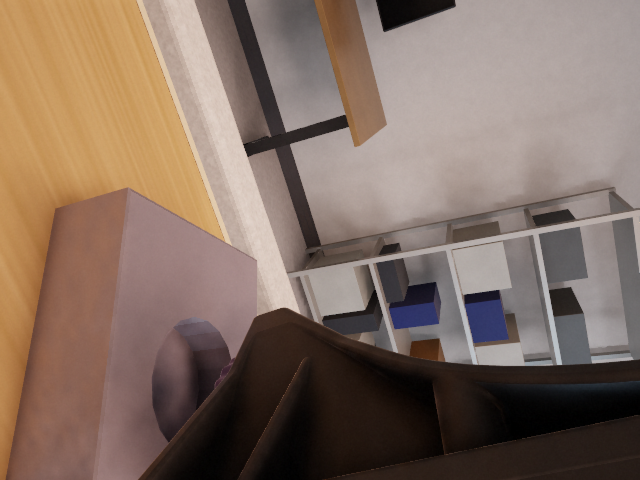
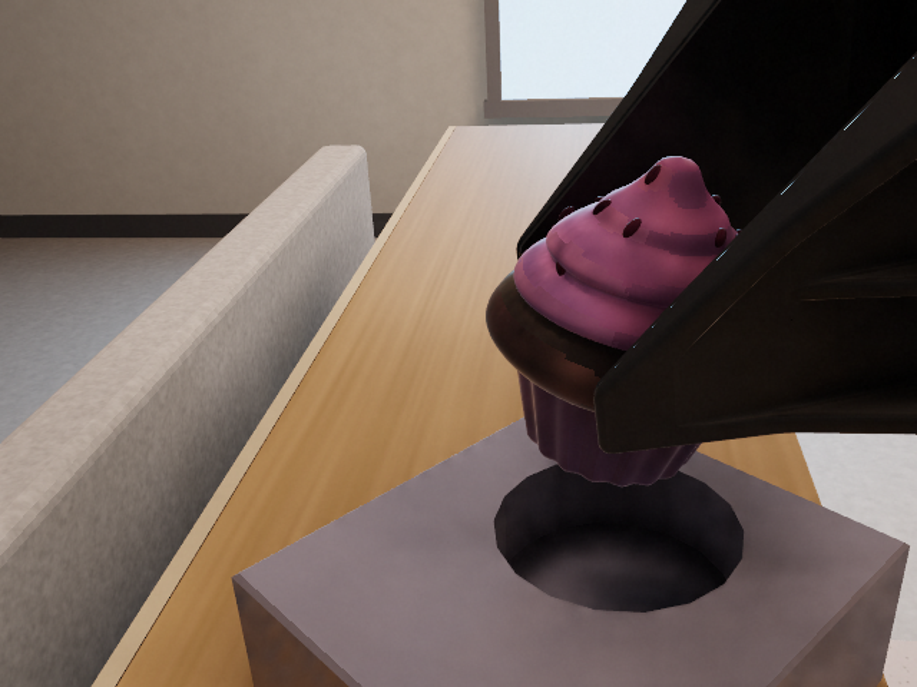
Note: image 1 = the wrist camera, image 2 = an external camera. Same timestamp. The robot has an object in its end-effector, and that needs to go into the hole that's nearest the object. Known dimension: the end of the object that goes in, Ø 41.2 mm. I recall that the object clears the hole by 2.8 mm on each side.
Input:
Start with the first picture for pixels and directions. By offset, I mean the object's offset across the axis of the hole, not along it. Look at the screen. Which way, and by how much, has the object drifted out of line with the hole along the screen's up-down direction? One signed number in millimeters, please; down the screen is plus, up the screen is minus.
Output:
+7.3 mm
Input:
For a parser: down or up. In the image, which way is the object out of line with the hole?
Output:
down
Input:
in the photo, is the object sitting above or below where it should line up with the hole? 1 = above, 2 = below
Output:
2
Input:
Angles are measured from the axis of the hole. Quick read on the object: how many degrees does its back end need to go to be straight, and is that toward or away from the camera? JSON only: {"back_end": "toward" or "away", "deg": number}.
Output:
{"back_end": "away", "deg": 10}
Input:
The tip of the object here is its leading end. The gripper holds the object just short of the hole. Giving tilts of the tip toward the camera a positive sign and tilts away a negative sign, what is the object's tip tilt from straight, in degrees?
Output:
-10°
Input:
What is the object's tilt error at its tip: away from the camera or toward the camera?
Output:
The tip is off by 10° away from the camera.
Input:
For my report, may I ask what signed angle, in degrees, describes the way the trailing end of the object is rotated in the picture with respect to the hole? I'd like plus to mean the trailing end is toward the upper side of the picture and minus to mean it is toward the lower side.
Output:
-4°
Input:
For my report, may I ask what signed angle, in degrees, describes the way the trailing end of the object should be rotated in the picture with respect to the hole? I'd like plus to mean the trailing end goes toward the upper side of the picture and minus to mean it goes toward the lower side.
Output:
+4°
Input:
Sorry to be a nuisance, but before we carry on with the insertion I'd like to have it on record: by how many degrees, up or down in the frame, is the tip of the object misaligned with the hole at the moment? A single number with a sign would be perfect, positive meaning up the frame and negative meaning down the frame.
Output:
+4°
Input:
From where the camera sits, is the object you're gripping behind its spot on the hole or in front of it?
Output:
Behind
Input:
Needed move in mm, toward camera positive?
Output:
7.8 mm
